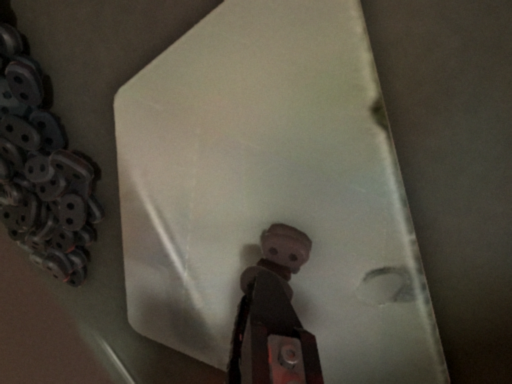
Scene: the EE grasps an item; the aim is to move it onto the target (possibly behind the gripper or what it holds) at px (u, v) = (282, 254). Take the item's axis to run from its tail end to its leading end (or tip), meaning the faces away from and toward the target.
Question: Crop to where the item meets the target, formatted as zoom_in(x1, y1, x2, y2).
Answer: zoom_in(190, 210, 310, 330)
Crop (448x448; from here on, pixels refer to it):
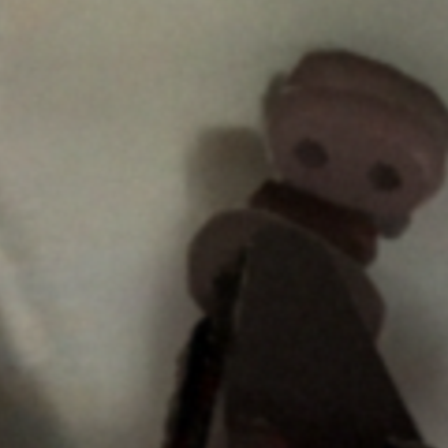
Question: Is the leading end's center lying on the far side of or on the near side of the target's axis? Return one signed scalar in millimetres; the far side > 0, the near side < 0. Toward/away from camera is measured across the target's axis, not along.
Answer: 0.1
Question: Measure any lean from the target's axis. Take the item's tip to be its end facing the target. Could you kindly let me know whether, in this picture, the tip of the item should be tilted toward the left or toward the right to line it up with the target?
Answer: The tip should be tilted toward the left.
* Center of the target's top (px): (346, 165)
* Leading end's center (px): (297, 272)
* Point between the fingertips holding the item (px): (263, 271)
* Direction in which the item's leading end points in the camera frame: [0.44, -0.40, 0.81]
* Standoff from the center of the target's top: 18.6 mm
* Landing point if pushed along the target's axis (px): (348, 167)
